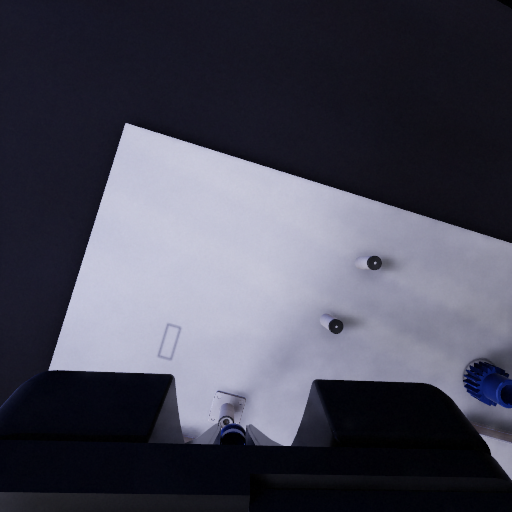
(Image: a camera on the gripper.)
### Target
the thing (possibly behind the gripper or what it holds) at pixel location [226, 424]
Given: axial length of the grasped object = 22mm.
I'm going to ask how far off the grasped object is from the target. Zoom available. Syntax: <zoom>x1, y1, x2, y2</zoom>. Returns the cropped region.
<zoom>180, 390, 280, 490</zoom>
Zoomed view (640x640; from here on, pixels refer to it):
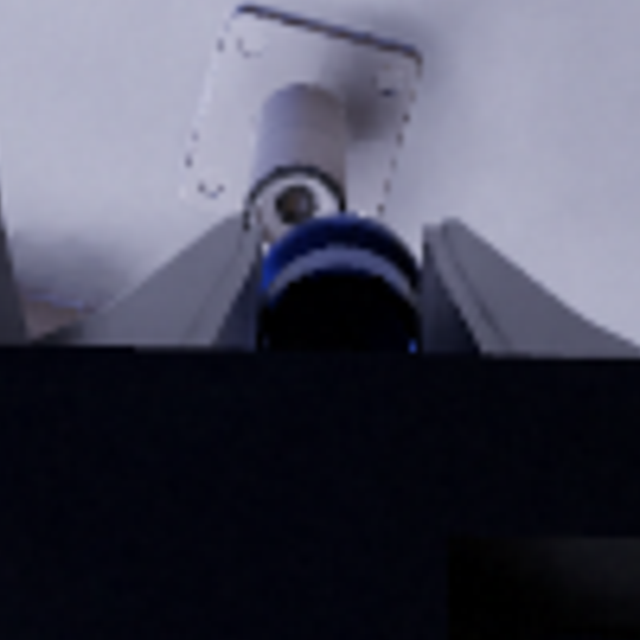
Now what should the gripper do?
Tilt the grasped object's back end 16.2 degrees away from the camera, pivoting on its leading end. Move the grasped object 3.6 mm left. Then guide it straight on.
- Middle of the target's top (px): (295, 219)
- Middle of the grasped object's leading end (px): (338, 315)
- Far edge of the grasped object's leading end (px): (334, 422)
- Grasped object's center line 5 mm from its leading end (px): (337, 333)
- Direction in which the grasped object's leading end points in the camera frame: [-0.07, 0.29, 0.95]
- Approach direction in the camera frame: [-0.06, 0.02, 1.00]
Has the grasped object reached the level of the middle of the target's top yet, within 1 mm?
No
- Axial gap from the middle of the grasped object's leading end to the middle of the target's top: 12.9 mm
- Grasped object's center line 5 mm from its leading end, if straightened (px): (337, 354)
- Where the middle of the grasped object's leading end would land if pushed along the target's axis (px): (339, 224)
